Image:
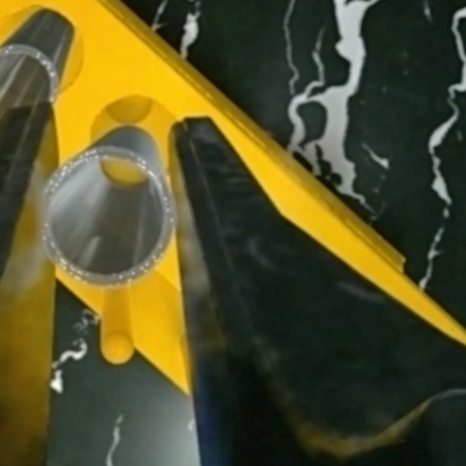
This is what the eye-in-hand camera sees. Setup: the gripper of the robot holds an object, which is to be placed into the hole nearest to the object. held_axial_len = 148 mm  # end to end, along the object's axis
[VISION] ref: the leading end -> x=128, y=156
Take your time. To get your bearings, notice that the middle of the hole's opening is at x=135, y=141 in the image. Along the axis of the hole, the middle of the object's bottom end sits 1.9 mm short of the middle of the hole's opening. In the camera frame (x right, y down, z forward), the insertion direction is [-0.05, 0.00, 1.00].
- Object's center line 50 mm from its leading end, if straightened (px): x=133, y=201
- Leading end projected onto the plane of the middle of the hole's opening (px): x=128, y=155
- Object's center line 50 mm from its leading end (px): x=124, y=168
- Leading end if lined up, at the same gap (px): x=135, y=143
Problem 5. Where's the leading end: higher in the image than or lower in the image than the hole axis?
Lower
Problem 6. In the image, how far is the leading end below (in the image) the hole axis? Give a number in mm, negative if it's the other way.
3.1
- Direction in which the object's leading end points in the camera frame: [-0.01, 0.13, 0.99]
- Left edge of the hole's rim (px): x=89, y=142
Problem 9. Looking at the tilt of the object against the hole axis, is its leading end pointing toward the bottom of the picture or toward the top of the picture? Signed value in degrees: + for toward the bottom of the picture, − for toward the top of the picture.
7
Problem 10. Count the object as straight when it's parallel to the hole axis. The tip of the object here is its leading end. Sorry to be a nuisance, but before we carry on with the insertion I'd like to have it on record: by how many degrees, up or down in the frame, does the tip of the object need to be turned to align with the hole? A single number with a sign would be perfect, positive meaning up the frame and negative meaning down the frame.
+7°
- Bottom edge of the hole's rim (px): x=135, y=188
